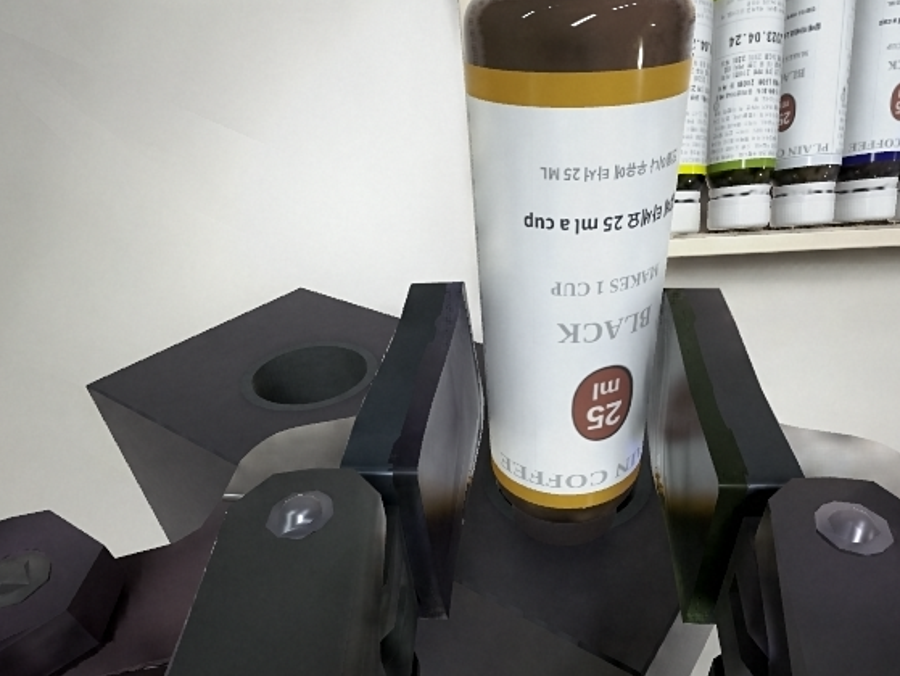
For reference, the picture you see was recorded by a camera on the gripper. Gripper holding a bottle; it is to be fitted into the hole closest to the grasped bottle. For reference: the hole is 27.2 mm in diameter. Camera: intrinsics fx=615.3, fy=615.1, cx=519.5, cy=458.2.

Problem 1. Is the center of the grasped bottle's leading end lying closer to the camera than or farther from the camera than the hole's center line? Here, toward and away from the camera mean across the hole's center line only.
Closer

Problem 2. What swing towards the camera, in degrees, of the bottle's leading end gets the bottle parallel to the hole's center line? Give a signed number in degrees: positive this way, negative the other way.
+0.9

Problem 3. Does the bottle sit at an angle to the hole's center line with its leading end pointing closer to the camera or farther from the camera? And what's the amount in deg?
0.9° farther

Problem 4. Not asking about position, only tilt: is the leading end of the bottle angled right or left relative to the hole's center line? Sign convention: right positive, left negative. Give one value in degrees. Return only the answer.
+0.5

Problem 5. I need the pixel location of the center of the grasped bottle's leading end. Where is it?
(563, 506)

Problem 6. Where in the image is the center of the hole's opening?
(566, 474)

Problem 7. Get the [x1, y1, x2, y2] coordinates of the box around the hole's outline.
[496, 432, 638, 524]

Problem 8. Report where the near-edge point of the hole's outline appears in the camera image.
(564, 524)

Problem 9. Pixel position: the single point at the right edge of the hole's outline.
(638, 477)

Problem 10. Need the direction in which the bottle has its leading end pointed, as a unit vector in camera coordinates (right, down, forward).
[0.03, 0.77, 0.64]

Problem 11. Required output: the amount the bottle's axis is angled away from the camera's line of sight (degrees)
45.7

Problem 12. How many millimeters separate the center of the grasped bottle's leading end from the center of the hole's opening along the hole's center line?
2.7 mm

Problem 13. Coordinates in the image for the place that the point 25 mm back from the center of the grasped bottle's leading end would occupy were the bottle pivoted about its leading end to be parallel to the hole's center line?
(568, 384)

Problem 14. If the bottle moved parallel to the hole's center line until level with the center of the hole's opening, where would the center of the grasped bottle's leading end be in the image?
(563, 517)
